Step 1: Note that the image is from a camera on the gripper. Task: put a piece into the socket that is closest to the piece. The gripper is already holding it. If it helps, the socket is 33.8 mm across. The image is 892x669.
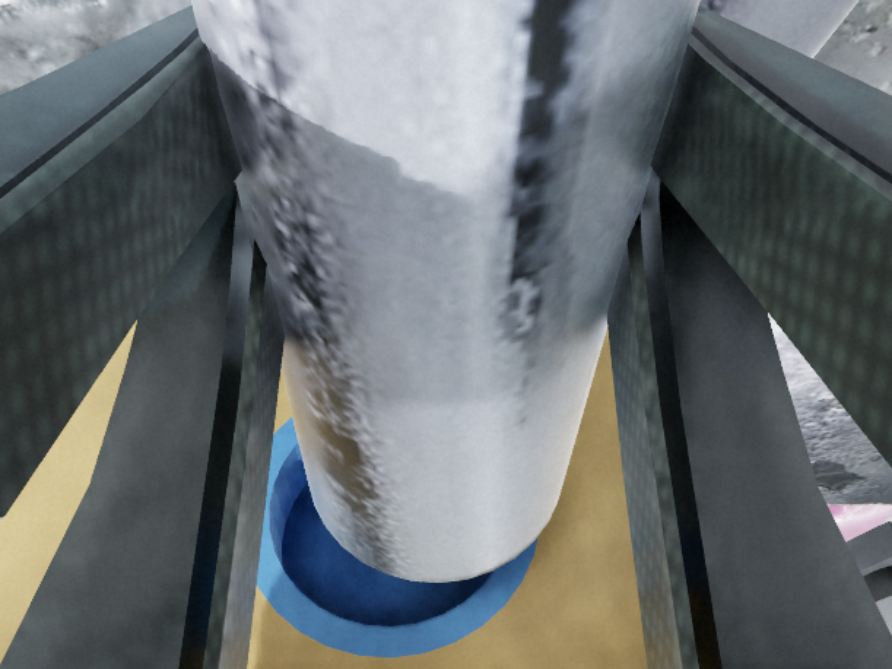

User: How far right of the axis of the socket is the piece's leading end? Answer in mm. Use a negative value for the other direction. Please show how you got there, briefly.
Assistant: Leading end at [435, 458], socket at [391, 503]
Gap along the axis ≈ 14.5 mm
Pushed straight in, it lands at [434, 508]
Its miss has a component of 43.0 px right
Scale that way ≈ 7.18 px/mm
Offset = 43.0 / 7.18 = 6.0 mm
Answer: 6.0
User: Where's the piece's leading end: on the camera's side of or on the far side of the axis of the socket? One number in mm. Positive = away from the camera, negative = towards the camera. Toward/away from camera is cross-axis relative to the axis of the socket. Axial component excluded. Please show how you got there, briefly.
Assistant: Leading end at [435, 458], socket at [391, 503]
Gap along the axis ≈ 14.5 mm
Pushed straight in, it lands at [434, 508]
Its miss has a component of 6.8 px towards the camera
Scale that way ≈ 6.65 px/mm
Offset = 6.8 / 6.65 = 1.0 mm
Answer: -1.0
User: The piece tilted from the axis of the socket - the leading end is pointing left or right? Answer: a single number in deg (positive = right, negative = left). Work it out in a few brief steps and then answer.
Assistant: Leading end at [435, 458]
50 mm back along its center line: [441, 157]
If it were straight, that would be at [440, 156]
The difference has a component of 0.4 px right
At about 12.65 px/mm, that's 0.4 / 12.65 = 0.0 mm
Its tail end leans asin(0.0 / 50) = 0° that way
Answer: 0
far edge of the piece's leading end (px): [430, 354]
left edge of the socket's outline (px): [269, 508]
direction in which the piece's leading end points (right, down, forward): [-0.02, 0.61, 0.79]
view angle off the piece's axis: 28°
